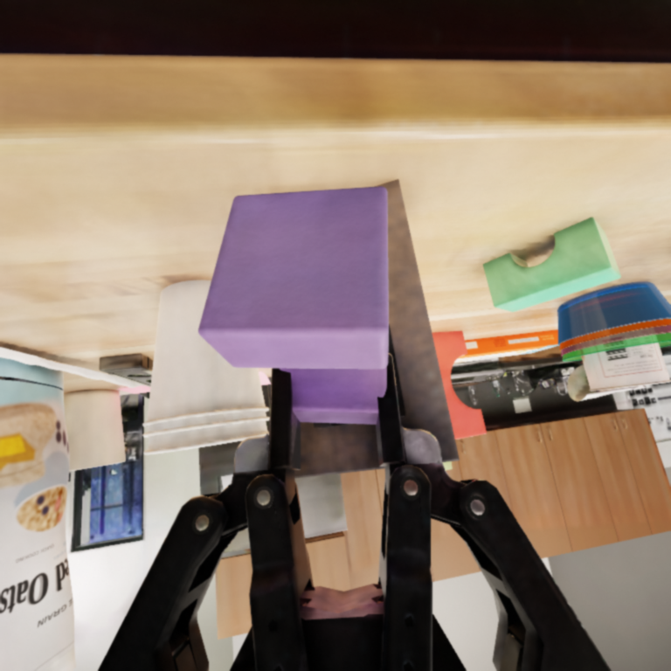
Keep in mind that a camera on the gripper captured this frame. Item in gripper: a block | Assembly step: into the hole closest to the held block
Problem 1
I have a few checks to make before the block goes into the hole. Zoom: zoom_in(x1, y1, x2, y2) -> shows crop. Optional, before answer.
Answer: zoom_in(180, 200, 490, 510)
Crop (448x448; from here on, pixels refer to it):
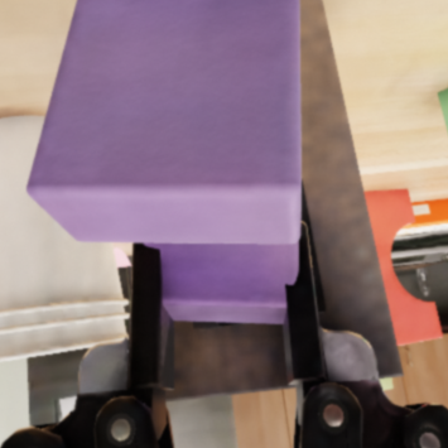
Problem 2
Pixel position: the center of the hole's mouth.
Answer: (247, 252)
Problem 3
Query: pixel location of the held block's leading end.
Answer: (230, 253)
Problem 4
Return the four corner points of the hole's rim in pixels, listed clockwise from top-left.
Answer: (177, 198), (300, 172), (327, 312), (193, 331)
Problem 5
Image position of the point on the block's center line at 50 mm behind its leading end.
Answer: (200, 162)
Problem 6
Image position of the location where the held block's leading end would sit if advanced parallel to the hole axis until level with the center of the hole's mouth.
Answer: (238, 256)
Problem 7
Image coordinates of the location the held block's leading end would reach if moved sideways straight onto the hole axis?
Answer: (240, 249)
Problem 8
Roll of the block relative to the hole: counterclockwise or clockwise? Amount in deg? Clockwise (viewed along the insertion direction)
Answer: Clockwise, 9°
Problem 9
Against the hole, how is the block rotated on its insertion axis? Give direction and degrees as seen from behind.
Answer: Clockwise 9°
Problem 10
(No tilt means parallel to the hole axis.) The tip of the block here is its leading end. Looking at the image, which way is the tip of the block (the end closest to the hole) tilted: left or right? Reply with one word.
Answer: left
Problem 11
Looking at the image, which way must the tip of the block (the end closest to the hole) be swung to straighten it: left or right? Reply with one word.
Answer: right
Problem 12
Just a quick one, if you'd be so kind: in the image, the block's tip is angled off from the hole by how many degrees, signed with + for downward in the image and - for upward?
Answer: +15°
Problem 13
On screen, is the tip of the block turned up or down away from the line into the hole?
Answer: down
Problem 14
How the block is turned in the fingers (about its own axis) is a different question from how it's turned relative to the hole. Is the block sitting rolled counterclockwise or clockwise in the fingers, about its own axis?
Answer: Clockwise
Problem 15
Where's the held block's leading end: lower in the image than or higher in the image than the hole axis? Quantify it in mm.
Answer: Lower, 1 mm
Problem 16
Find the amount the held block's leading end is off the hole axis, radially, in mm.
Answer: 3 mm
